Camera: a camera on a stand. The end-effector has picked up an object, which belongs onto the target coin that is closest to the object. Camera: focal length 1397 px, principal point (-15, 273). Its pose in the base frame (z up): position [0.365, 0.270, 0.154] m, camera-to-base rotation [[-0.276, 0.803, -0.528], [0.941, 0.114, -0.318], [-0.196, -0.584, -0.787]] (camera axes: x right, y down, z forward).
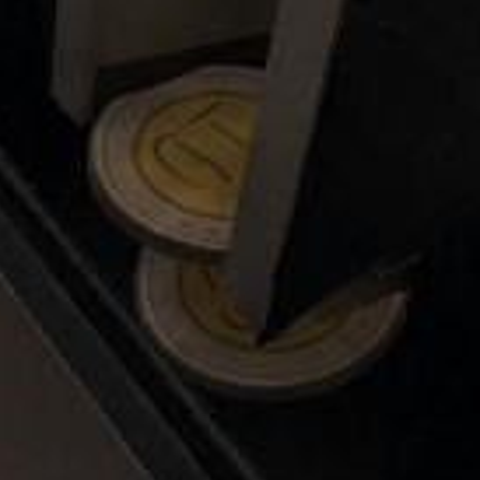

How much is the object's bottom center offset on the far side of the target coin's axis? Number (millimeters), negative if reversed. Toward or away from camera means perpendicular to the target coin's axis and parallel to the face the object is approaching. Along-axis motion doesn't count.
6.2

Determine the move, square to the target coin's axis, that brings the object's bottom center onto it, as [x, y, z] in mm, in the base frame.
[5.3, 4.7, 0.0]

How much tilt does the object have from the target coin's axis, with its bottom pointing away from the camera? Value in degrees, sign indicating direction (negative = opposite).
-6.5

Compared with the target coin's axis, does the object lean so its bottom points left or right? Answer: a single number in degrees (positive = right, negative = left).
-9.7

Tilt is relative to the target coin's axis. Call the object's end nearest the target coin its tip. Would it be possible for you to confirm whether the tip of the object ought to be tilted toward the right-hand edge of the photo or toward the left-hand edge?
It ought to be tilted toward the right-hand edge.

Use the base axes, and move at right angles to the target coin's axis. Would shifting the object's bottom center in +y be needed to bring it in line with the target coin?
Yes

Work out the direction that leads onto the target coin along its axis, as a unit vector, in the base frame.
[0.00, 0.00, -1.00]

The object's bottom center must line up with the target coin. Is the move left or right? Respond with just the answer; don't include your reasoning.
Right
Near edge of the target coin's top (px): (279, 391)
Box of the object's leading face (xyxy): [87, 78, 365, 268]
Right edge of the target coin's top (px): (410, 263)
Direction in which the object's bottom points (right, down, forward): [0.02, 0.68, 0.74]
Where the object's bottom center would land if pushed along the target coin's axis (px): (231, 227)
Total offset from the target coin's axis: 7.1 mm
